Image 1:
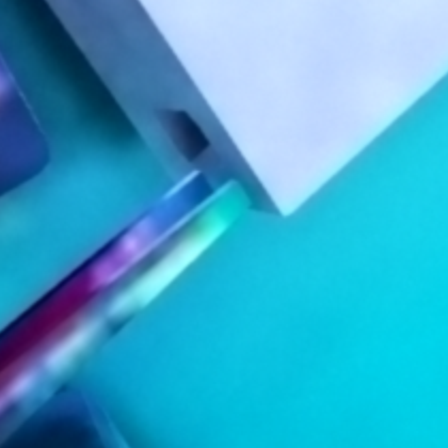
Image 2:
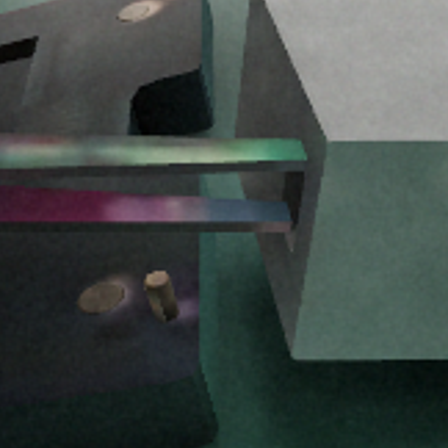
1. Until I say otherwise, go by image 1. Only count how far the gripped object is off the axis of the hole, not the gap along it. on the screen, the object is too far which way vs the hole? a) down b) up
a
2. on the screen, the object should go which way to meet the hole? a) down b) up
b
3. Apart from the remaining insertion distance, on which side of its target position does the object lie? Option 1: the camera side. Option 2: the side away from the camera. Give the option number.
1
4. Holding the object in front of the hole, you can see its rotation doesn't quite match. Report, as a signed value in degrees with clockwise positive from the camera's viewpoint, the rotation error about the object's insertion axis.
+6 degrees
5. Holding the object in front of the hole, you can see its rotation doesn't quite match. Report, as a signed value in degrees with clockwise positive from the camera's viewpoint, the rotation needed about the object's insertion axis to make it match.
-6 degrees
